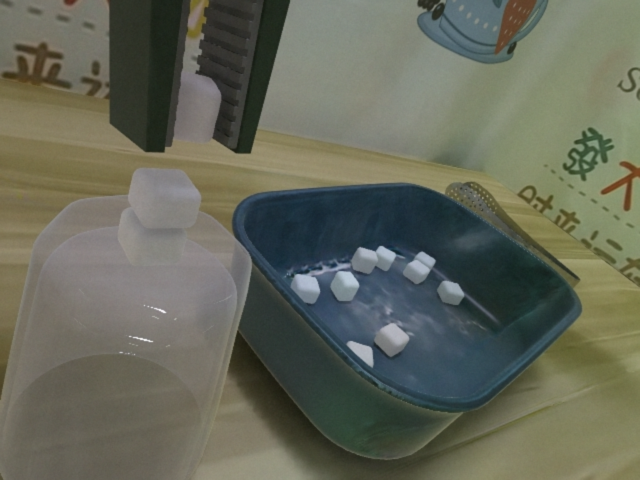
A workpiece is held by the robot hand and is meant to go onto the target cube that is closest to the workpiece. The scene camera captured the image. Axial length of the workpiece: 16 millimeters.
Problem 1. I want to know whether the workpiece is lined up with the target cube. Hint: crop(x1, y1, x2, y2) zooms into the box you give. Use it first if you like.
crop(60, 40, 270, 250)
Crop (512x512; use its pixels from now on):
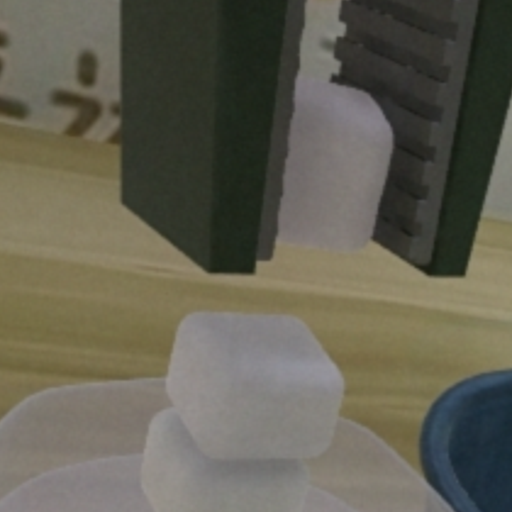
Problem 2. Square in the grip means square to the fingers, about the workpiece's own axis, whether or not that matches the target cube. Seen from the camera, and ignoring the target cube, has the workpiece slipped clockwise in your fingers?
Yes
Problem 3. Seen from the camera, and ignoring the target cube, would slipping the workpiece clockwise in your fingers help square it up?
No
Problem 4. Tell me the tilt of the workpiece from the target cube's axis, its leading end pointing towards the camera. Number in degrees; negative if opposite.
0
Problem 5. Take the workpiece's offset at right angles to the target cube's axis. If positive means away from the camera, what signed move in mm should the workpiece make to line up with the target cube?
-2.2 mm
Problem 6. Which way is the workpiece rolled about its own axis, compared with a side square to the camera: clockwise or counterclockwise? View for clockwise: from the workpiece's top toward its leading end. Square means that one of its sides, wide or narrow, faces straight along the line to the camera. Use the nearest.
Counterclockwise
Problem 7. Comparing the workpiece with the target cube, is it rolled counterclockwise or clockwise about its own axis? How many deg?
Clockwise, 10°
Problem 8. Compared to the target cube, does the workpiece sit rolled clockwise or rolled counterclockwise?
Clockwise
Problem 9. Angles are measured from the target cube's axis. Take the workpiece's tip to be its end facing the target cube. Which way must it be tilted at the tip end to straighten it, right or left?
left
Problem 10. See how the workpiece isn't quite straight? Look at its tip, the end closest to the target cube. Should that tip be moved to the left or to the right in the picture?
Left
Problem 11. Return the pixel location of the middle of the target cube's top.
[266, 339]
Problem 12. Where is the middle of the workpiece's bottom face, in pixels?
[289, 229]
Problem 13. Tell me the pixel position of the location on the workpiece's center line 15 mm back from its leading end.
[315, 102]
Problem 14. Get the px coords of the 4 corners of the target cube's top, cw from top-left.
[182, 302], [302, 310], [349, 375], [225, 371]
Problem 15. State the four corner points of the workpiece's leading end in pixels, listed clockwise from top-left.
[210, 196], [343, 218], [368, 263], [227, 242]
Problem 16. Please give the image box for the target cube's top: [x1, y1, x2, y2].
[182, 302, 349, 375]
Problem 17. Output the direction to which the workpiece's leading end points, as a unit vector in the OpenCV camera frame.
[-0.33, 0.81, 0.48]
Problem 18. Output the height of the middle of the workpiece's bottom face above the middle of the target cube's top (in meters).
0.0132 m
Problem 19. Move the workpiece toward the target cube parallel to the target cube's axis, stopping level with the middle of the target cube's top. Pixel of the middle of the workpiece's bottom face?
[264, 329]
